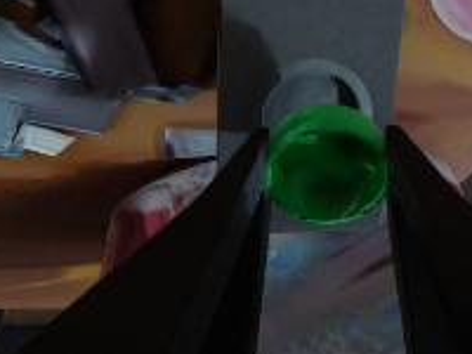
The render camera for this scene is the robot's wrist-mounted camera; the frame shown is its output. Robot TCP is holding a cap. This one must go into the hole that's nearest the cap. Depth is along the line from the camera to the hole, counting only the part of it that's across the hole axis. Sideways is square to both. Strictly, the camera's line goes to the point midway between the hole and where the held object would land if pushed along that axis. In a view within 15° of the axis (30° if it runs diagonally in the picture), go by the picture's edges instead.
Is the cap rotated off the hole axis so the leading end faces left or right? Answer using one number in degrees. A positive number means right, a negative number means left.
15.8

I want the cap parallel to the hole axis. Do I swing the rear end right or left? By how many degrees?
Right, 15.8°

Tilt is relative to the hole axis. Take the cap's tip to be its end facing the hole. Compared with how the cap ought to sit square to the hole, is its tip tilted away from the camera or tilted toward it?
Toward it

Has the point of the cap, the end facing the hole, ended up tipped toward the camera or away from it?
Toward the camera

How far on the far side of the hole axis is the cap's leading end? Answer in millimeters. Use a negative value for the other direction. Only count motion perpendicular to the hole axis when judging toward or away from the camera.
0.3

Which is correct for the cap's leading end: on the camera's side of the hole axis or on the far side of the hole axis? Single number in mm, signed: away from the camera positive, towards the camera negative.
0.3
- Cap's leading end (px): (327, 149)
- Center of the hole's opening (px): (312, 120)
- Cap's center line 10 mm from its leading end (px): (327, 176)
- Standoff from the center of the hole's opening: 23.1 mm
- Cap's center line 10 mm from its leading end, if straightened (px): (335, 165)
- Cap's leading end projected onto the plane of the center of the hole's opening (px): (313, 120)
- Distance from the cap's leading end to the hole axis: 0.4 mm
